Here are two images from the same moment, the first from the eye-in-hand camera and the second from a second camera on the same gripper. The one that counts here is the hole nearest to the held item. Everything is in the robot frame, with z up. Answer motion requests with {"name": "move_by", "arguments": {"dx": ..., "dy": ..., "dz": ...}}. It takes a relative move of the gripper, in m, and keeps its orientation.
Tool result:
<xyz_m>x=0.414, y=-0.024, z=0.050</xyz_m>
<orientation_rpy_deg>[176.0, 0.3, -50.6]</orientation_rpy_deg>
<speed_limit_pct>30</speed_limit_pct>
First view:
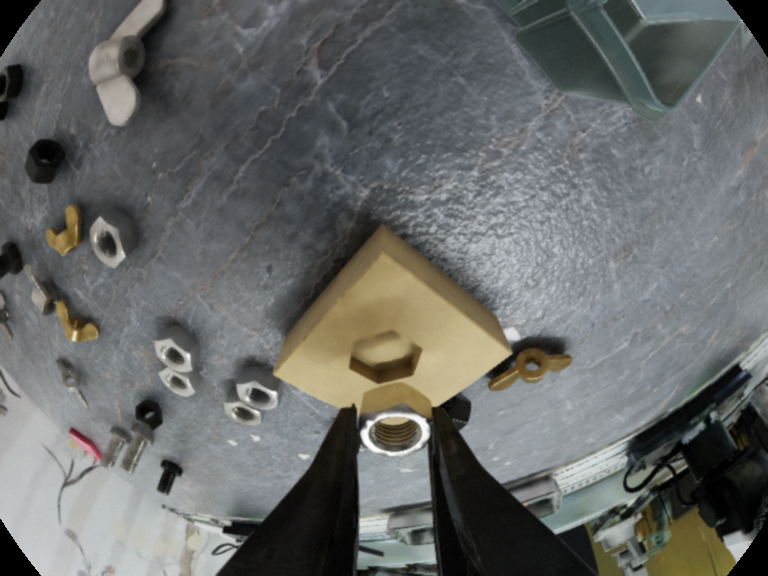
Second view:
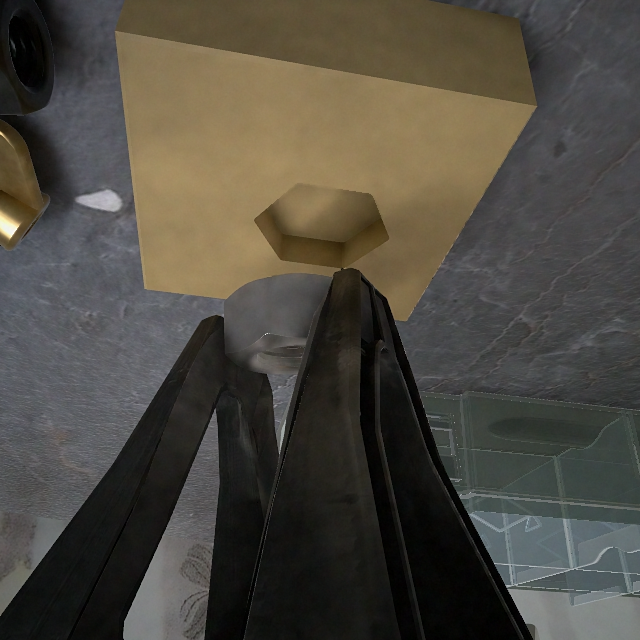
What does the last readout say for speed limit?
30%
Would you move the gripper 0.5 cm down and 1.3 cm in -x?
{"name": "move_by", "arguments": {"dx": -0.013, "dy": 0.000, "dz": -0.005}}
